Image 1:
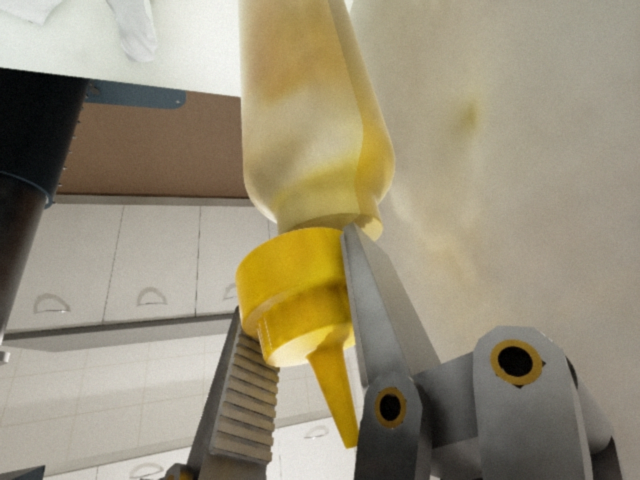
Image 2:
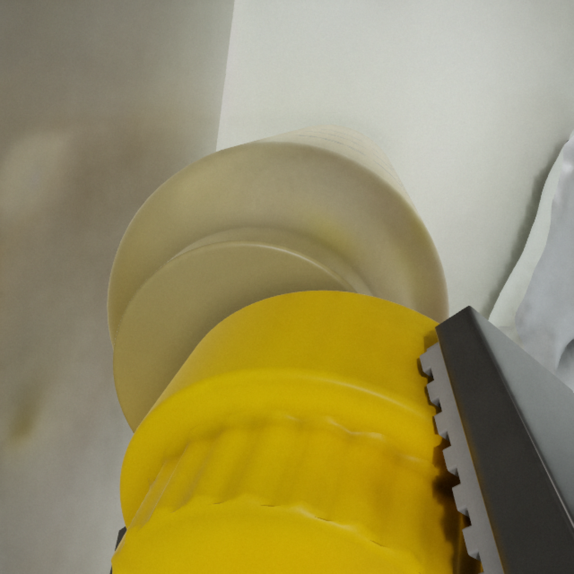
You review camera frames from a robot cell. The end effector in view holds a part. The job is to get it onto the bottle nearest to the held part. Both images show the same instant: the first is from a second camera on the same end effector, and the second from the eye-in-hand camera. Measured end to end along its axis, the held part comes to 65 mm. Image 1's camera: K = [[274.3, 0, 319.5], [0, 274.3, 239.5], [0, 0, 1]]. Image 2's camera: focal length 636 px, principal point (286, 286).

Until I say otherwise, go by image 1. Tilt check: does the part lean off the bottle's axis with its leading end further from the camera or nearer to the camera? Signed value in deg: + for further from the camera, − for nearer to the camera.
10.5
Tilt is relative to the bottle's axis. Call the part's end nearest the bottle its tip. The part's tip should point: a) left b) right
b
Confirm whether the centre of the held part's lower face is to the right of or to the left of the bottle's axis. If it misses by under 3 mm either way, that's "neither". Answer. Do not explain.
Left
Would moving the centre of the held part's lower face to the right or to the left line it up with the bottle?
Right
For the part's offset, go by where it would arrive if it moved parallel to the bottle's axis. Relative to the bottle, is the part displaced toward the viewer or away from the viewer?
Toward the viewer
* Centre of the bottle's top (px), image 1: (331, 240)
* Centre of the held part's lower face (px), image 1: (299, 267)
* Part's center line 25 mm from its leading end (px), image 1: (315, 322)
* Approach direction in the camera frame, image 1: [-0.14, -0.90, 0.41]
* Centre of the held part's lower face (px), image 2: (340, 444)
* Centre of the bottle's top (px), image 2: (247, 380)
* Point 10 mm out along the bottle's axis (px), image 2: (237, 405)
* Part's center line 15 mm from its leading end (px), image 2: (320, 518)
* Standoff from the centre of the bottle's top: 13.3 mm
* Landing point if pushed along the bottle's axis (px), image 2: (343, 406)
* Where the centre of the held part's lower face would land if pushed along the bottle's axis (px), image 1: (296, 240)
